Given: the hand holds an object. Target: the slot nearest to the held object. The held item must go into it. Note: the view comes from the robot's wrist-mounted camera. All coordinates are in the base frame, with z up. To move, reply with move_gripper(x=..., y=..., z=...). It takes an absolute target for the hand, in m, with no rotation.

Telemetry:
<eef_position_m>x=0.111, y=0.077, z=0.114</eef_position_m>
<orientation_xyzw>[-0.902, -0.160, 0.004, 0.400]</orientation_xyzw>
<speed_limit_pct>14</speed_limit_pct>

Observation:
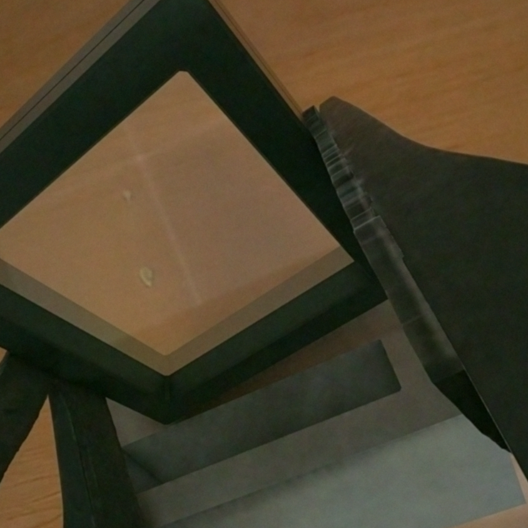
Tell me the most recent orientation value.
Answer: [-0.902, -0.160, 0.004, 0.400]

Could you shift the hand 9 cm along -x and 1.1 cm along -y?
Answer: move_gripper(x=0.021, y=0.066, z=0.114)
